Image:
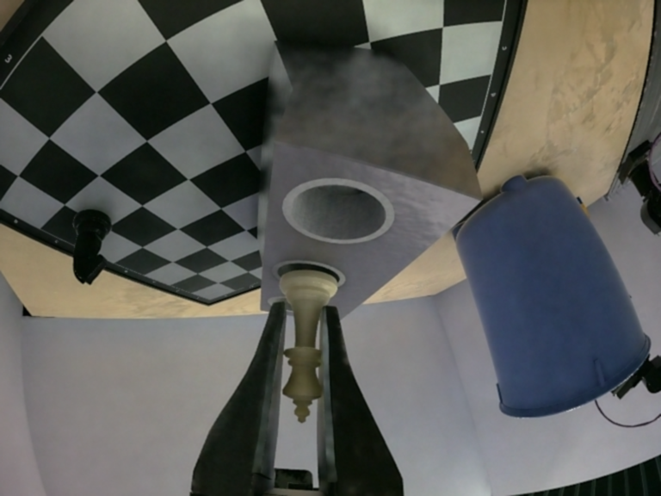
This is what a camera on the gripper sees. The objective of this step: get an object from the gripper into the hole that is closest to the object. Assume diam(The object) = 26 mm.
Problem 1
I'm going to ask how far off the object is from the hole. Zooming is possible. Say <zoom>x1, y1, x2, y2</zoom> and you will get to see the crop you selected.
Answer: <zoom>210, 210, 450, 450</zoom>
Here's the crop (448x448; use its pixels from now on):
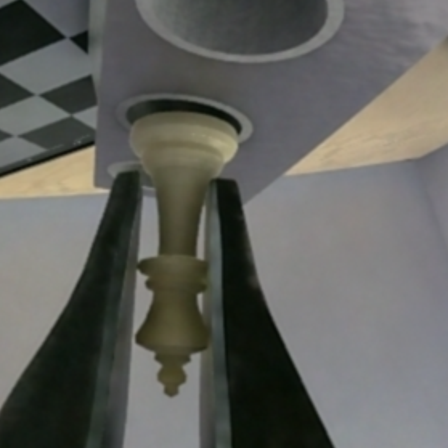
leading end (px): [184, 133]
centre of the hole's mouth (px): [183, 124]
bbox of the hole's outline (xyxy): [125, 98, 242, 145]
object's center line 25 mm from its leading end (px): [178, 234]
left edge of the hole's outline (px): [125, 115]
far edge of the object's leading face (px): [181, 152]
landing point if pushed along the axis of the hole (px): [185, 123]
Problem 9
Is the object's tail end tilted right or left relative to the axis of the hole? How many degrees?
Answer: 4 degrees right
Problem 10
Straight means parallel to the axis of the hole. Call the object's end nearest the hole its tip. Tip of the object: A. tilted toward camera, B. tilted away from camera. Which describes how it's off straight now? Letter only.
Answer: B
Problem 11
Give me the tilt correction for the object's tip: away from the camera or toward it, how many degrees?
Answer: Toward the camera, 2°
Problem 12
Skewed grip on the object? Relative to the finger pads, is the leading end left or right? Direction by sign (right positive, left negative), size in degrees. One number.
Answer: 0
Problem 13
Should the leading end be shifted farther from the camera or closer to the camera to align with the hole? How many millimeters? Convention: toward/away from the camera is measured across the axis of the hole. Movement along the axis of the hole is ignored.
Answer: 0 mm
